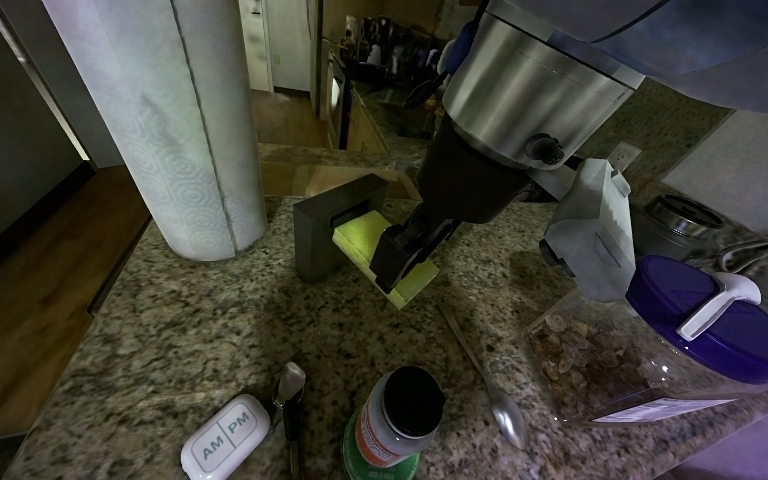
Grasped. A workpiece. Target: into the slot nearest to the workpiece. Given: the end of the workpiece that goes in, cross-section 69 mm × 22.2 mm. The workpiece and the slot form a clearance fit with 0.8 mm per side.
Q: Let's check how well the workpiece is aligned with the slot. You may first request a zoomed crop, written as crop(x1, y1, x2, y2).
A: crop(290, 130, 510, 350)
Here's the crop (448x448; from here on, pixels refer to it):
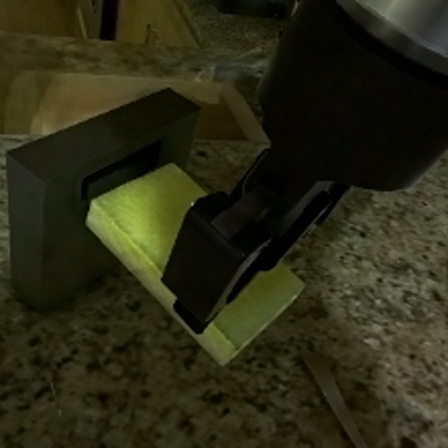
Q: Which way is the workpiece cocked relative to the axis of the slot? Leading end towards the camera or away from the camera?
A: Towards
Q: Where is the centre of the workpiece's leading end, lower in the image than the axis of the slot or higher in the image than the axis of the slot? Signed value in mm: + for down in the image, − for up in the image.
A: 6.9
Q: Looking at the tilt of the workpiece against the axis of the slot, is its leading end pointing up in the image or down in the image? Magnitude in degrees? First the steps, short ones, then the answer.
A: Leading end at x=129, y=190
50 mm back along its center line: x=185, y=244
If it were straight, that would be at x=191, y=234
The difference has a component of 11.4 px down in the image
At about 1.71 px/mm, that's 11.4 / 1.71 = 6.7 mm
Its back end leans asin(6.7 / 50) = 8° that way, so its leading end points up in the image
Final answer: 8 deg up
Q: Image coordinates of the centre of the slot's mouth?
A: x=123, y=171
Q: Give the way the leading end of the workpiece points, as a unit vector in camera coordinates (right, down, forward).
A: [-0.69, -0.66, 0.29]
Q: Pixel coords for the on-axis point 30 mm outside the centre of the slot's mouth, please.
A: x=157, y=196
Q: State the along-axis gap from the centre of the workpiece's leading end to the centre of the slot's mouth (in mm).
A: 14.9
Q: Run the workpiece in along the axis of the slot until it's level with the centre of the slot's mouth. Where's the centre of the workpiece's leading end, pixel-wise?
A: x=112, y=177
